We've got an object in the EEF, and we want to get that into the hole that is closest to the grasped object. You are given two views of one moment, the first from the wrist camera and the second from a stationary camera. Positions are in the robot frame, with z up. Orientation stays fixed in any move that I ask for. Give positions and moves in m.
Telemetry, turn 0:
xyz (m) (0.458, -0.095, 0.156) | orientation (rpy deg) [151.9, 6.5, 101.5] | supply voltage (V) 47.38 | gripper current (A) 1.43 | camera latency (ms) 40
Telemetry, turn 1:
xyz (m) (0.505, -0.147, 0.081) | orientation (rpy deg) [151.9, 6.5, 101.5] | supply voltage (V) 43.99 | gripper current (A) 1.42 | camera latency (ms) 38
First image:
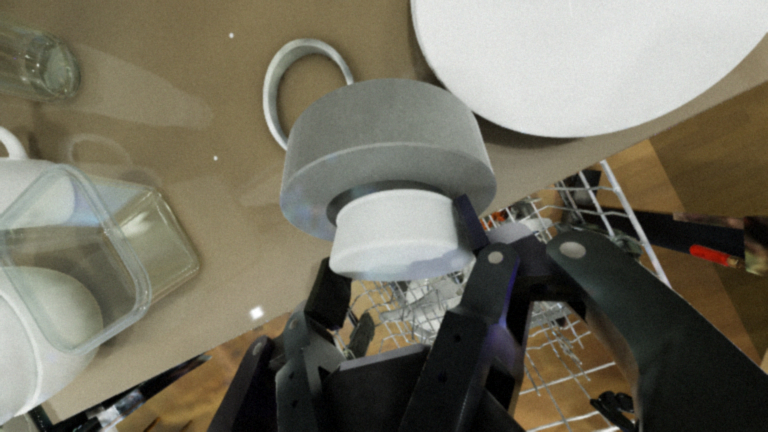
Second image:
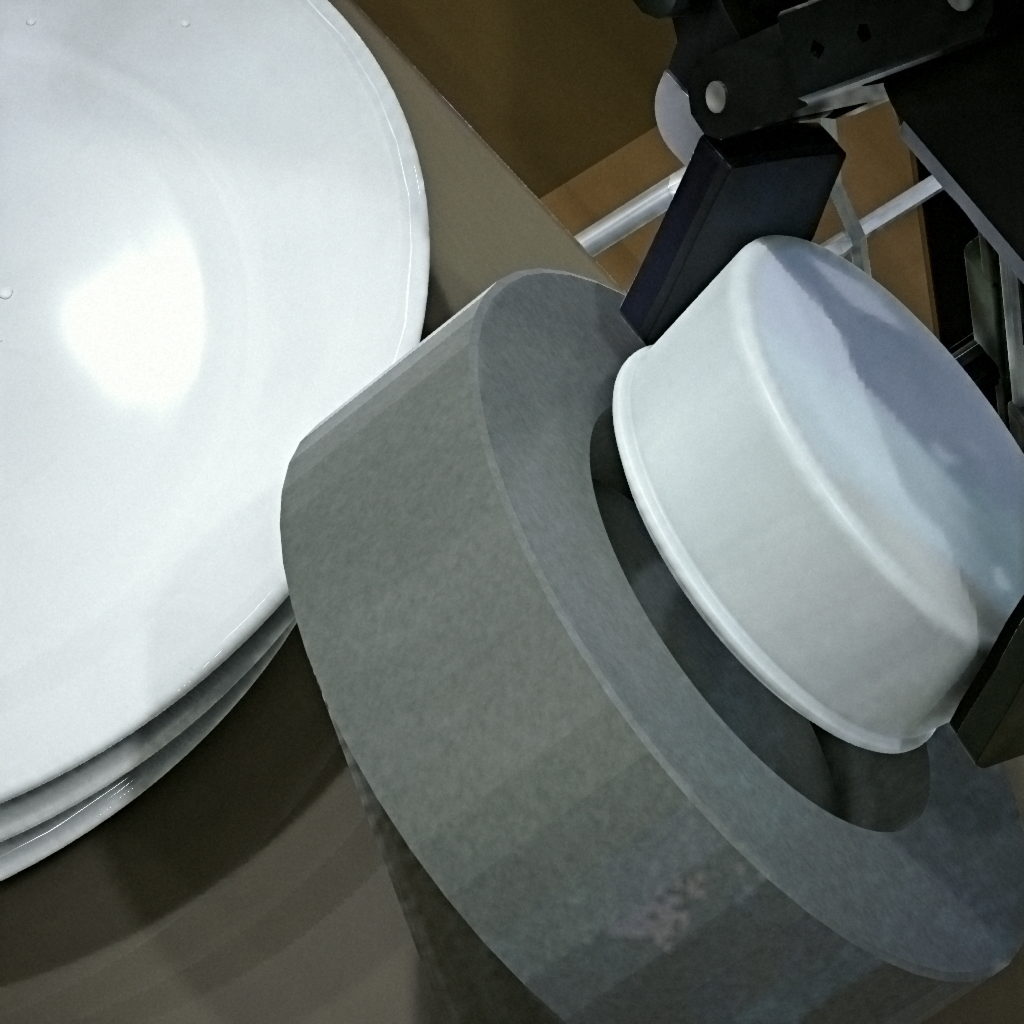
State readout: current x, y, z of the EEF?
(0.505, -0.147, 0.081)
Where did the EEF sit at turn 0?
(0.458, -0.095, 0.156)
